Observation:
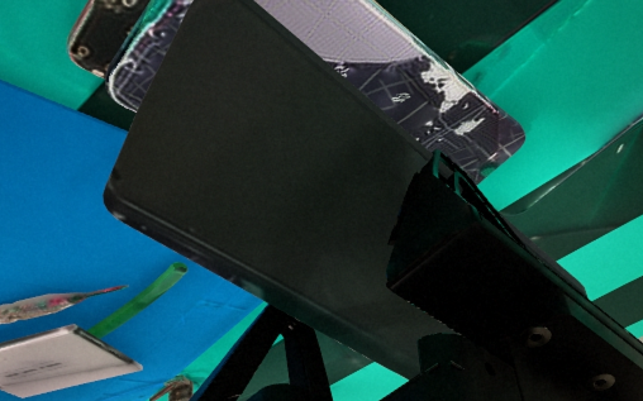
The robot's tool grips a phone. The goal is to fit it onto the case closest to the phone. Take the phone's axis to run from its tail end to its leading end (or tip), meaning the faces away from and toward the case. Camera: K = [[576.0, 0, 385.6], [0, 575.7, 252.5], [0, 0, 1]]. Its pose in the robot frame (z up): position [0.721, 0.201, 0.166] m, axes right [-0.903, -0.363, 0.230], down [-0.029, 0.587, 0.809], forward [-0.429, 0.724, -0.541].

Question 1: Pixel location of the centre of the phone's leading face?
(369,243)
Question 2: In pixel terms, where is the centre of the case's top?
(354,121)
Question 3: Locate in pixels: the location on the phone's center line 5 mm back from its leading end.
(369,253)
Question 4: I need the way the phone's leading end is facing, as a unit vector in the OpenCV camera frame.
[0.00, -0.67, 0.75]
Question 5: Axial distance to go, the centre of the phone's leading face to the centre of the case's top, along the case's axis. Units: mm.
55 mm
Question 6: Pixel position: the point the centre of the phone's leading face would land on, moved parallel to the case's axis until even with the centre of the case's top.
(337,125)
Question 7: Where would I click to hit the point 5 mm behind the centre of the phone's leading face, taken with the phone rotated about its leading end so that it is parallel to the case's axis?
(372,256)
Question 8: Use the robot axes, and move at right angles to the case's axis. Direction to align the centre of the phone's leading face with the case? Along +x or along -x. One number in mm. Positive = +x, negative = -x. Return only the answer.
-6
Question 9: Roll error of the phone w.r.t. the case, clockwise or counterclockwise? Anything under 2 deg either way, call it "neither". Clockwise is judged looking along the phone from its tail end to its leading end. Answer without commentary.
neither
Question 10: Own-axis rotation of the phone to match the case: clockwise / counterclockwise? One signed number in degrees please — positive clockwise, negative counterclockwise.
1
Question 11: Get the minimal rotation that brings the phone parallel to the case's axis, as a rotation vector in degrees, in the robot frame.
[-9, -17, 0]
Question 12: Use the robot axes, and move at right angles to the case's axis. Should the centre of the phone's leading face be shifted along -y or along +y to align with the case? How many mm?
-y, 3 mm
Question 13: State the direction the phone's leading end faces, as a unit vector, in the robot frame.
[-0.30, 0.15, -0.94]
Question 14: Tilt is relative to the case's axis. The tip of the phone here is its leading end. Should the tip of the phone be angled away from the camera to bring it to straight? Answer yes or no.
no
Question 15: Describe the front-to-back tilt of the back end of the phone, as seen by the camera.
Leaning toward the camera
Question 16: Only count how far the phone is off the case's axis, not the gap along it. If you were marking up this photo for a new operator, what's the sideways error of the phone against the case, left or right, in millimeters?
Left, 6 mm
